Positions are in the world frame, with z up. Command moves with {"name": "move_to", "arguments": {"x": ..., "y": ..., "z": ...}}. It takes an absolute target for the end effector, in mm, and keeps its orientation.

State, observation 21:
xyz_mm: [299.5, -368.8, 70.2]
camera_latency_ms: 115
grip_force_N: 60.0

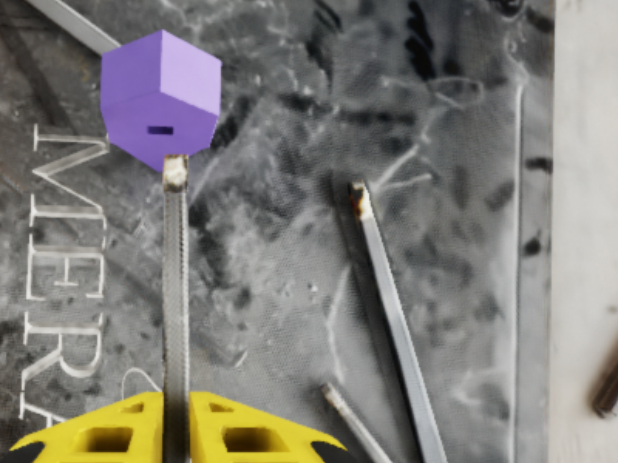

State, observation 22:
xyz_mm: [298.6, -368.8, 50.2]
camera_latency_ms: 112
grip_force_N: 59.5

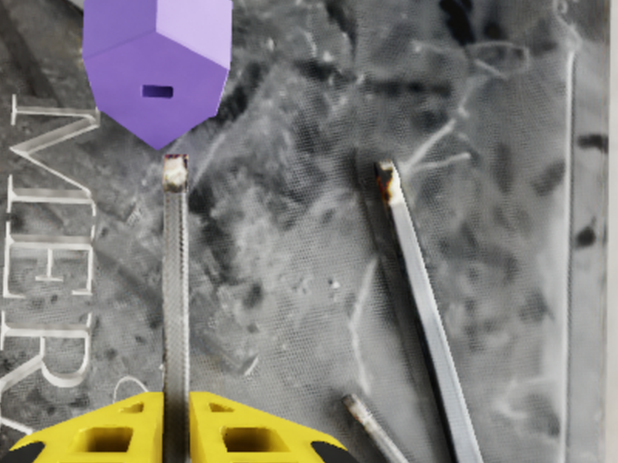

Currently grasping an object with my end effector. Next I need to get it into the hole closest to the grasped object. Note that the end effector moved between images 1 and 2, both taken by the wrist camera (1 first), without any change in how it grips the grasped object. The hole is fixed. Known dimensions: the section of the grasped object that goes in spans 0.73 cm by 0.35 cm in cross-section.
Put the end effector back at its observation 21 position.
{"name": "move_to", "arguments": {"x": 299.5, "y": -368.8, "z": 70.2}}
